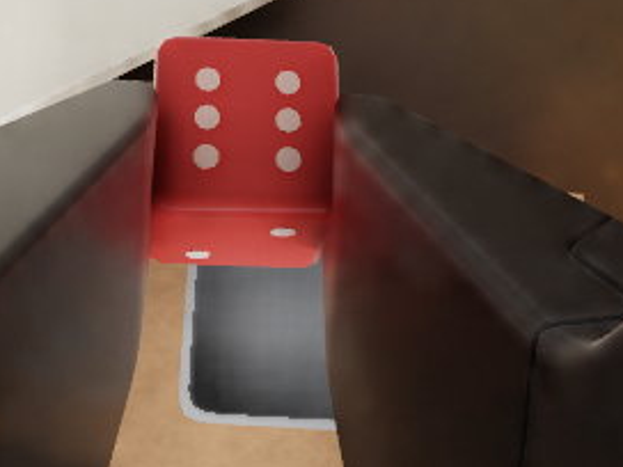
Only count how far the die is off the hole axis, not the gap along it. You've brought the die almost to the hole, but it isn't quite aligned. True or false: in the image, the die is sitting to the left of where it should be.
True

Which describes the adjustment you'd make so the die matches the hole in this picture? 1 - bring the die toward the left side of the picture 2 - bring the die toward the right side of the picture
2

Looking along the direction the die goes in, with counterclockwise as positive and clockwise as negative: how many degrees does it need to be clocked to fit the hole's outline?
-2°

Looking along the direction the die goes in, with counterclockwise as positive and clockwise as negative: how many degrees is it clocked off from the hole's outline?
2°

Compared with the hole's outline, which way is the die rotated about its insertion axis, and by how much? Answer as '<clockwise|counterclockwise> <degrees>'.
counterclockwise 2

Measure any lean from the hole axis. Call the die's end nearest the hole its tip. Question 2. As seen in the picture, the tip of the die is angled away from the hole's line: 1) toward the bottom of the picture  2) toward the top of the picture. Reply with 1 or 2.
1

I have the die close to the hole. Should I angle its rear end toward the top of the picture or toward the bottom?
Bottom

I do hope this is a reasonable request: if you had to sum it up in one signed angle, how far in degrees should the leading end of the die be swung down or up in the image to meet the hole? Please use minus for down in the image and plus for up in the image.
+11°

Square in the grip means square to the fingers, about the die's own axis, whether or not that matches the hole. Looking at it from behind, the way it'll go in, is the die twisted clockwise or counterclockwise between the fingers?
counterclockwise

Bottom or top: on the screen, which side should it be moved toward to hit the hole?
bottom

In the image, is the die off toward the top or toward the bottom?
Top

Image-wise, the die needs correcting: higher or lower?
Lower
